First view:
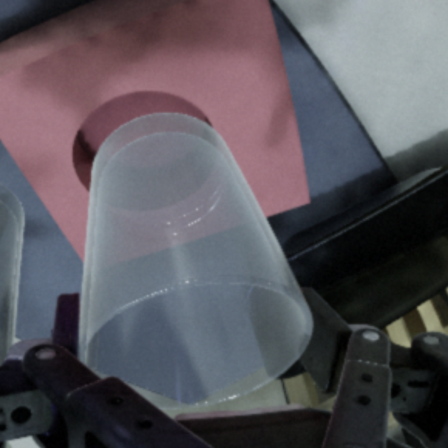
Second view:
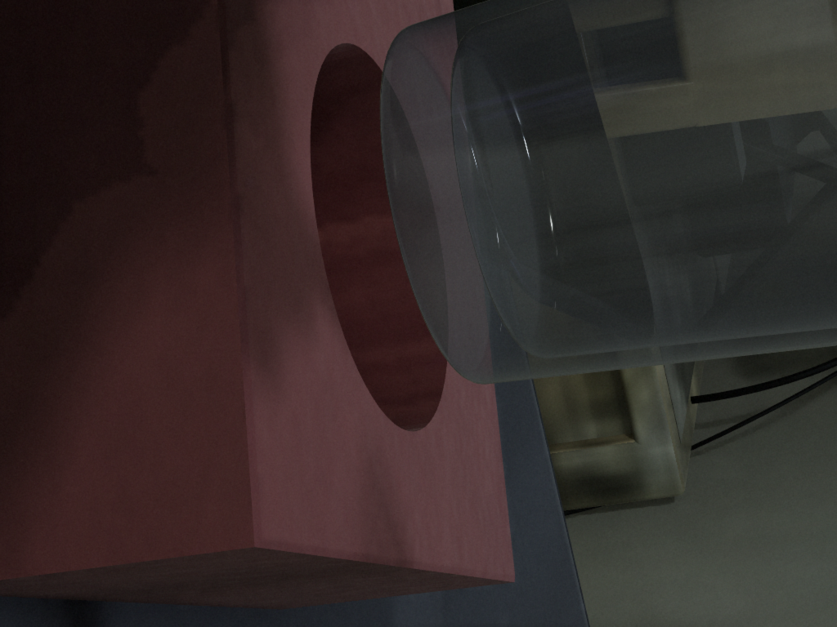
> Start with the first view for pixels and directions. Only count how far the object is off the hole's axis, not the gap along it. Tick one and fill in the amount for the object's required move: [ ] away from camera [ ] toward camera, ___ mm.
Toward camera, 4.1 mm
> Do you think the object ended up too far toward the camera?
No
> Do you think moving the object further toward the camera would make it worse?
No
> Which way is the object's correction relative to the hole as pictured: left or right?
Left
